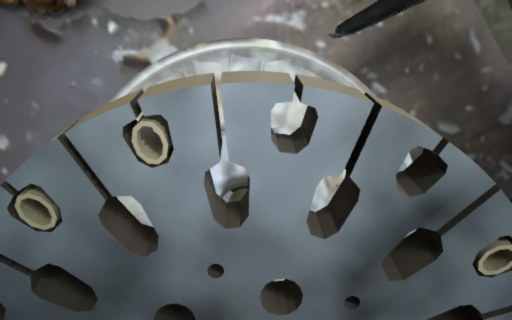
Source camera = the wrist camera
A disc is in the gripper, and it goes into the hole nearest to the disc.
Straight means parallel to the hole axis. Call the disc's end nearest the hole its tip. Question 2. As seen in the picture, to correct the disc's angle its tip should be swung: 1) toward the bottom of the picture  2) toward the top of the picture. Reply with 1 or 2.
1
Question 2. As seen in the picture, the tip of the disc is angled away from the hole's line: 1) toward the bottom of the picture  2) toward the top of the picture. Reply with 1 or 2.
2
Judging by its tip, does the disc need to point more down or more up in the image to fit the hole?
down
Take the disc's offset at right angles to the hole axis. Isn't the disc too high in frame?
Yes
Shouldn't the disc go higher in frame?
No
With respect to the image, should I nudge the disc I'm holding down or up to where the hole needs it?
down
